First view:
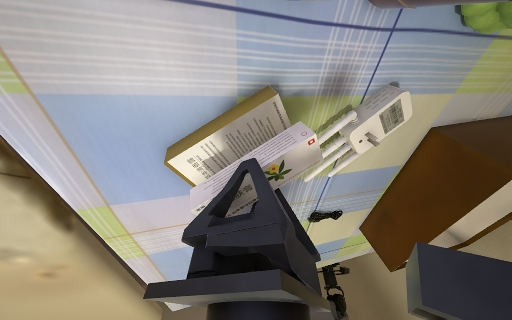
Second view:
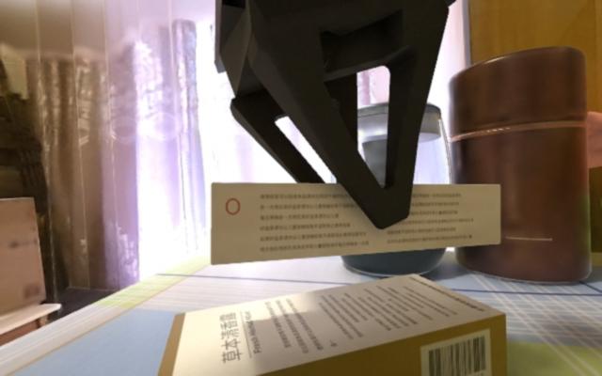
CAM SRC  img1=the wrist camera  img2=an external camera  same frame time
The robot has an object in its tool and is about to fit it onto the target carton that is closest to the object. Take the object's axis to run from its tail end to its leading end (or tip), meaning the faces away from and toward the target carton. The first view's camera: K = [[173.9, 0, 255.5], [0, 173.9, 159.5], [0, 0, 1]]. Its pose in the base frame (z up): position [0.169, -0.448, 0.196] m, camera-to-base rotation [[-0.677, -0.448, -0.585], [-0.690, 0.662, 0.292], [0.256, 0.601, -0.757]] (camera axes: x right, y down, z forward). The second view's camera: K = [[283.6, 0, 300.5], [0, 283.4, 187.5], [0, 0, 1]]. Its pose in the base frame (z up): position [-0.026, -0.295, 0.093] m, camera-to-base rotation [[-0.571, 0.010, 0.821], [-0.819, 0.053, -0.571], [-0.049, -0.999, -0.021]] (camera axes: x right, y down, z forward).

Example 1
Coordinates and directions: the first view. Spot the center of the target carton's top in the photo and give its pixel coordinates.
(233, 149)

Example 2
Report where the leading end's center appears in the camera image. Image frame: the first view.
(252, 167)

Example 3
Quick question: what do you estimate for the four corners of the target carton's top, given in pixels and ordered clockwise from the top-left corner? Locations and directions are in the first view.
(162, 163), (278, 93), (296, 136), (199, 192)

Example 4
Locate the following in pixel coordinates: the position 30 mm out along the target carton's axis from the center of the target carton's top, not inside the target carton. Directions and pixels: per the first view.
(238, 165)

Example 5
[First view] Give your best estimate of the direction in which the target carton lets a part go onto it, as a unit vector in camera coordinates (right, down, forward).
[-0.26, -0.60, 0.76]

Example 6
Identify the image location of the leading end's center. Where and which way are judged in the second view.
(358, 244)

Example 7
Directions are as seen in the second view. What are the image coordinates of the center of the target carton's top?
(331, 313)

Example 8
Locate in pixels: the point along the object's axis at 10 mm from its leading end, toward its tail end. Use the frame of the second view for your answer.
(358, 222)

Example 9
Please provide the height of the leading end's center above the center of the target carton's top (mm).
33.0

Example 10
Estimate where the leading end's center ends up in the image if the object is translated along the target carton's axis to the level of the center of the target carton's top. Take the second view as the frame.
(361, 316)

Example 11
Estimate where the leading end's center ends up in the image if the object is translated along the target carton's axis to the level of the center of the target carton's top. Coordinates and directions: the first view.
(245, 149)

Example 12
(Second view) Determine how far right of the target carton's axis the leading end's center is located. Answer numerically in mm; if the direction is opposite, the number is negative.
13.6

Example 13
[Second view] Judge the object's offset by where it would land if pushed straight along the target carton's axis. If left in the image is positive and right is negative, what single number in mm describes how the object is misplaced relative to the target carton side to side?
-13.6 mm

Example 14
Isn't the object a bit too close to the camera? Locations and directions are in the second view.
Yes

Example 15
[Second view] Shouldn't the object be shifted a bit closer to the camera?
No

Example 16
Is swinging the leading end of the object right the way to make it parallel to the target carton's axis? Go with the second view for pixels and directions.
yes

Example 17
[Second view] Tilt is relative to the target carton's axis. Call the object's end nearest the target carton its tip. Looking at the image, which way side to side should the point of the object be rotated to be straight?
Right

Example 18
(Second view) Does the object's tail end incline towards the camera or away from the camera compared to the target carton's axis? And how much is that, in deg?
2° away
